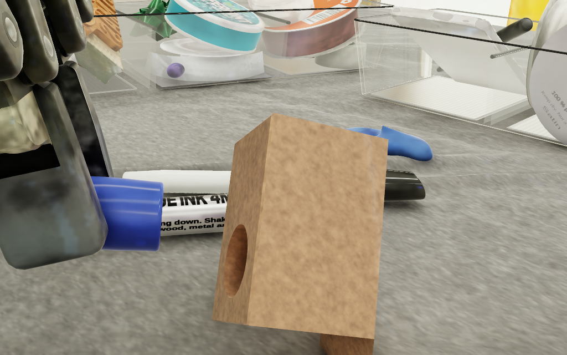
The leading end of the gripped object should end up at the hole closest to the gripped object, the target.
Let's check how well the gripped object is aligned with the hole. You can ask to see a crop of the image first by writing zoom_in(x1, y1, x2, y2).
zoom_in(100, 90, 320, 310)
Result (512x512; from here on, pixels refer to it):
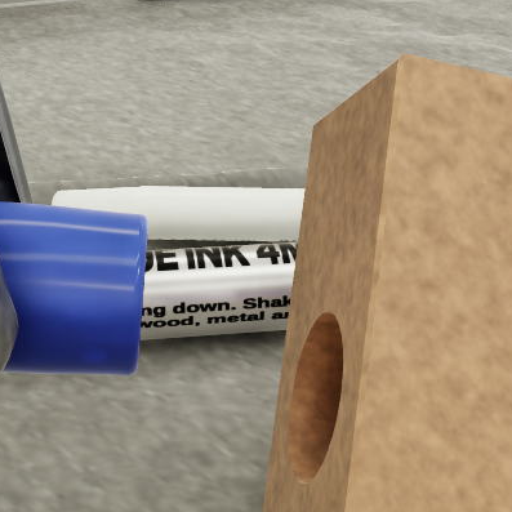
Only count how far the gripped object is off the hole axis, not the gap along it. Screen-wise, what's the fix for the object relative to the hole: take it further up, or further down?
Take it further down on the screen.
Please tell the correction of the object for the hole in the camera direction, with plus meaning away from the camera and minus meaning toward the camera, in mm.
+3.8 mm
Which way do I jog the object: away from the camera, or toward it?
away
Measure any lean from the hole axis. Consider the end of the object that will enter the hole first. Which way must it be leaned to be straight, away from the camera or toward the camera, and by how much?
Away from the camera, 10°
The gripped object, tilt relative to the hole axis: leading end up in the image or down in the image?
Up
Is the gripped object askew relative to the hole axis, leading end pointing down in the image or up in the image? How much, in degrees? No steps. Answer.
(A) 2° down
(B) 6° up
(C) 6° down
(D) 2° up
B
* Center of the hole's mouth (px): [314, 396]
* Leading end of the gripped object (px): [143, 295]
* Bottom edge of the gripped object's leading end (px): [137, 376]
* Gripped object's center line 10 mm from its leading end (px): [46, 289]
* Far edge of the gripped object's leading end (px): [143, 296]
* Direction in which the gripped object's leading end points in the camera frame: [0.98, 0.07, 0.18]
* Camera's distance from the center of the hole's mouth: 16.5 cm
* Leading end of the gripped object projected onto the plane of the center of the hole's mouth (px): [335, 326]
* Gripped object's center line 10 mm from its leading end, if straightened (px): [48, 279]
